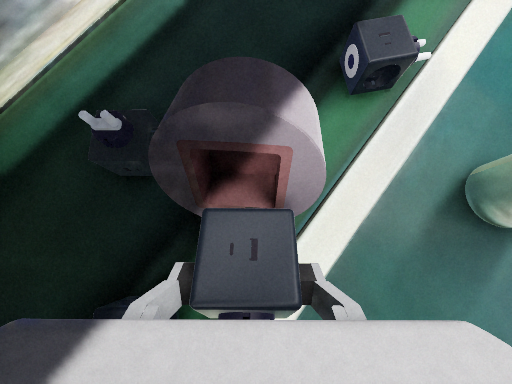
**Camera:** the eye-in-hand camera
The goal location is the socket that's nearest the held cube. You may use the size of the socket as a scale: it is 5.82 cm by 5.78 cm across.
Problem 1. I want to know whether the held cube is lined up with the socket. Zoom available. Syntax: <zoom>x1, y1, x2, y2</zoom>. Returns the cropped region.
<zoom>100, 110, 360, 370</zoom>
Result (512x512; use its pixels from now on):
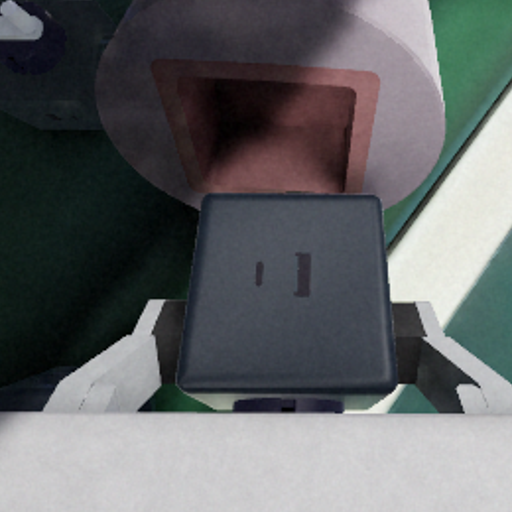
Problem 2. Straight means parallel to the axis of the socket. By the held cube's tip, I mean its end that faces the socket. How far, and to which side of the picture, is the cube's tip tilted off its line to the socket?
5° to the left
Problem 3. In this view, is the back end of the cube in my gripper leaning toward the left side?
No
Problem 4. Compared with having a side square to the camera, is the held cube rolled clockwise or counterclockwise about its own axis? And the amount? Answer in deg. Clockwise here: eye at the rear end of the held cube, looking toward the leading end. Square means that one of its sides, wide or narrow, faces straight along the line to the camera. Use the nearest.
2 deg counterclockwise
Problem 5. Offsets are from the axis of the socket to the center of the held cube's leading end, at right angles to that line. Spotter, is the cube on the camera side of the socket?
No
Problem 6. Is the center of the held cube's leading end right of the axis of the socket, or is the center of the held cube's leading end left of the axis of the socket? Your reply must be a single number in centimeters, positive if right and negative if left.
1.3
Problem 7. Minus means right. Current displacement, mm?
-13 mm
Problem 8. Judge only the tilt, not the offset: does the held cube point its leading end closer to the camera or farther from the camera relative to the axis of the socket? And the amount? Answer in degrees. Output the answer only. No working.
6 deg closer
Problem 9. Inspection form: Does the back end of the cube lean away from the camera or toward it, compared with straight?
The back end leans 6° away from the camera.
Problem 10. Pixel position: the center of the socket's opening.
x=269, y=142
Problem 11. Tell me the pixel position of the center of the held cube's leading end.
x=293, y=225
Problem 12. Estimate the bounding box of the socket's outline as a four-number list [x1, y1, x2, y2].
[173, 75, 357, 194]
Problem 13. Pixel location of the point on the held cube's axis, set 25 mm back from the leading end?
x=291, y=294
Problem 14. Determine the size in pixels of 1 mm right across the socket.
2.8
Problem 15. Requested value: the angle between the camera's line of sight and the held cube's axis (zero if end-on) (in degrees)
65
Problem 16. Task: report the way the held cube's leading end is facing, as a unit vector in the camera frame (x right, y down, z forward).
[0.01, -0.84, 0.54]
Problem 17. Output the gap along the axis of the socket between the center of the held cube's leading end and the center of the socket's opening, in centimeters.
2.1
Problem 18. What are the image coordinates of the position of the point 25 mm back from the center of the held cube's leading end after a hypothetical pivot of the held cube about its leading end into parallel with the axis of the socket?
x=285, y=291
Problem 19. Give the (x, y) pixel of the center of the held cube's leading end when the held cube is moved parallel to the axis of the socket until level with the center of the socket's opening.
x=299, y=179
